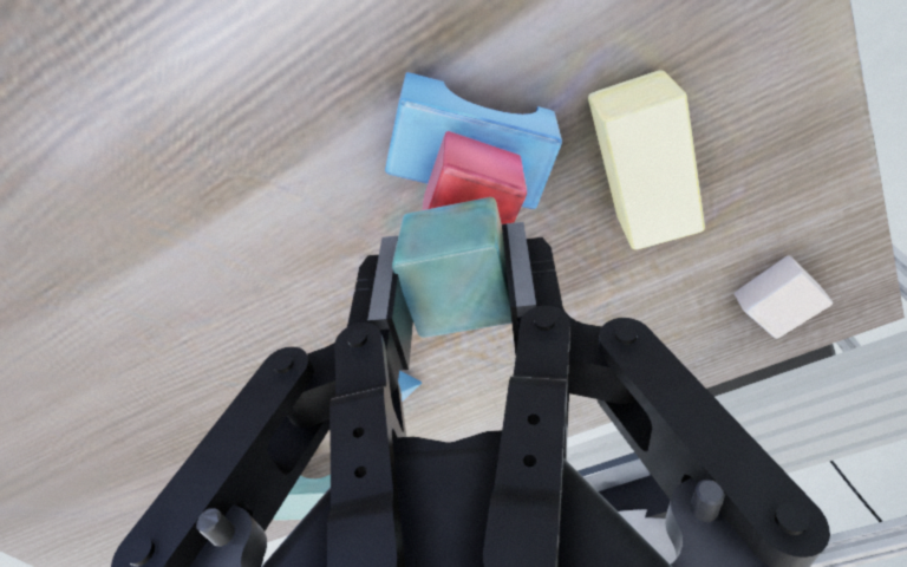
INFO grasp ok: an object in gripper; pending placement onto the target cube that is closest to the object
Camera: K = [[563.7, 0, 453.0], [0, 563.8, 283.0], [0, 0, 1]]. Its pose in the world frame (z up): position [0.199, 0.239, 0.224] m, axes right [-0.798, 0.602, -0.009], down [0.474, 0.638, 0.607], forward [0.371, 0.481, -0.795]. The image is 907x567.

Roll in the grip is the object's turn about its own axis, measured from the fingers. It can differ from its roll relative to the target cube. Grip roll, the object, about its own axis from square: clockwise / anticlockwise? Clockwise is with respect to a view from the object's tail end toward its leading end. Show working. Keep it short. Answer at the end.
Across its leading end, its midline runs from [413, 250] to [504, 233]
Square in the fingers, that would run from [412, 246] to [504, 237]
So it's rolled about 6° anticlockwise
=> anticlockwise
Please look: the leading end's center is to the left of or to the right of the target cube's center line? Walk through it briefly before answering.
Leading end at [458, 242], target cube at [471, 216]
Gap along the axis ≈ 6.5 mm
Pushed straight on, it lands at [458, 231]
Its miss has a component of 13.5 px to the left
Scale that way ≈ 2.97 px/mm
Offset = 13.5 / 2.97 = 4.5 mm
=> left
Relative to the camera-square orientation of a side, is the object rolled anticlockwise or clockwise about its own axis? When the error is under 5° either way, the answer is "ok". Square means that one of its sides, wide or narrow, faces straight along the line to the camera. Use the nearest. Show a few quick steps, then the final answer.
Across its leading end, its midline runs from [413, 250] to [504, 233]
Square to the camera, that would run from [412, 240] to [504, 243]
So it's rolled about 15° anticlockwise
=> anticlockwise
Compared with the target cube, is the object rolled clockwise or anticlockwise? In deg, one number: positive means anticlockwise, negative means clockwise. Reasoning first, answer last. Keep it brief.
Across its leading end, its midline runs from [413, 250] to [504, 233]
Matched to the target cube, that would run from [414, 228] to [501, 255]
So it's rolled about 33° anticlockwise
=> 33
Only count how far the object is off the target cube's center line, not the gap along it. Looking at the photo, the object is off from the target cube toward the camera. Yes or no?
No
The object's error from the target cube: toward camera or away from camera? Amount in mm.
Away from camera, 5.7 mm.
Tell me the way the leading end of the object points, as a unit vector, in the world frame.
[-0.01, 0.01, -1.00]
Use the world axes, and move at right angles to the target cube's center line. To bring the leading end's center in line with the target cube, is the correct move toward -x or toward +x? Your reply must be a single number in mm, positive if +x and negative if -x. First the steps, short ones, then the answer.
Move to the right ≈ 4.5 mm, along [-0.81, 0.58, 0.00]
Move away from the viewer ≈ -5.7 mm, along [0.58, 0.81, 0.00]
x: 4.5 × -0.81 + -5.7 × 0.58 = -7.0 mm
=> -7.0
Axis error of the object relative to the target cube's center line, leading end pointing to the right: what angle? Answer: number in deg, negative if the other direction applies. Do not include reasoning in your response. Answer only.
1
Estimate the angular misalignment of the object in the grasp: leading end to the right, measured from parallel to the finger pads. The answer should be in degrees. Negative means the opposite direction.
0
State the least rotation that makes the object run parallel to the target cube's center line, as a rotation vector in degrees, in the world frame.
[-1, -1, 0]
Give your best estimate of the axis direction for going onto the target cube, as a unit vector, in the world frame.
[0.00, 0.00, -1.00]
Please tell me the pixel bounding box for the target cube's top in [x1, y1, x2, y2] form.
[417, 166, 529, 261]
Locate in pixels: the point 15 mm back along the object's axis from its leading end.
[457, 268]
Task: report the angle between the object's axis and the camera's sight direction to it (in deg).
33
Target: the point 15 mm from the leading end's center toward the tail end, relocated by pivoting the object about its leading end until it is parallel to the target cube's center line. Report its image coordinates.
[458, 268]
